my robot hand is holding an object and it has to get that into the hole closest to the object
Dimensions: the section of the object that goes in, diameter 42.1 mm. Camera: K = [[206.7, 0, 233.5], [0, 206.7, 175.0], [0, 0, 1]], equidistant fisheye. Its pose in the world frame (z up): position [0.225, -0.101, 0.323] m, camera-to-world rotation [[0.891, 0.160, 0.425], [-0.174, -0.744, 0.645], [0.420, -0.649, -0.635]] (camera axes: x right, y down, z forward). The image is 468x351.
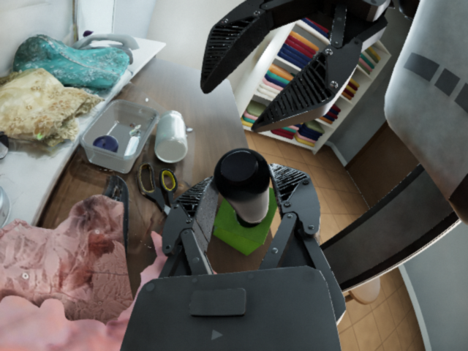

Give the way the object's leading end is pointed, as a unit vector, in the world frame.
[0.60, 0.22, -0.77]
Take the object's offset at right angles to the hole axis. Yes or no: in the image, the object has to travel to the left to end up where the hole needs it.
Yes
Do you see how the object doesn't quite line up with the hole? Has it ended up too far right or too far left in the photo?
It's ended up too far right.
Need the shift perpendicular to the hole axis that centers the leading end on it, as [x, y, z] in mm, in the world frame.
[-5.5, 0.2, -4.2]
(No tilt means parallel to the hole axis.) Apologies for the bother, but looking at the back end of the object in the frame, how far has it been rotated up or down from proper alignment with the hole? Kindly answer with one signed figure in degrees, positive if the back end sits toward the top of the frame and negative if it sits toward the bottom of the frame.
+10°
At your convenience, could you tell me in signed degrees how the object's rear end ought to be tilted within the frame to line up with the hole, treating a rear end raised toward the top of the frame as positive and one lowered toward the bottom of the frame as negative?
-10°
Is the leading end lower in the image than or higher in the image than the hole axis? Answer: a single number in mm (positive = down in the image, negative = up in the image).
-1.5
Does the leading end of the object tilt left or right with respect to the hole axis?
Right
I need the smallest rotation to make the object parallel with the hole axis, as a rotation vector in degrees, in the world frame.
[8, 0, 6]
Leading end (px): (253, 210)
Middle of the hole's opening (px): (249, 212)
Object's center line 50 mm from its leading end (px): (249, 199)
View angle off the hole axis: 7°
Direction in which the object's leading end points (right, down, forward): [0.18, 0.43, 0.88]
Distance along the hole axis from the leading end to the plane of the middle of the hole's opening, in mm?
Can't tell exactly from nearly end-on: probably 0 to 13 mm. A side view would help.
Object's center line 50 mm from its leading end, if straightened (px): (251, 206)
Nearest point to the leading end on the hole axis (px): (248, 212)
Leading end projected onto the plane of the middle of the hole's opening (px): (253, 211)
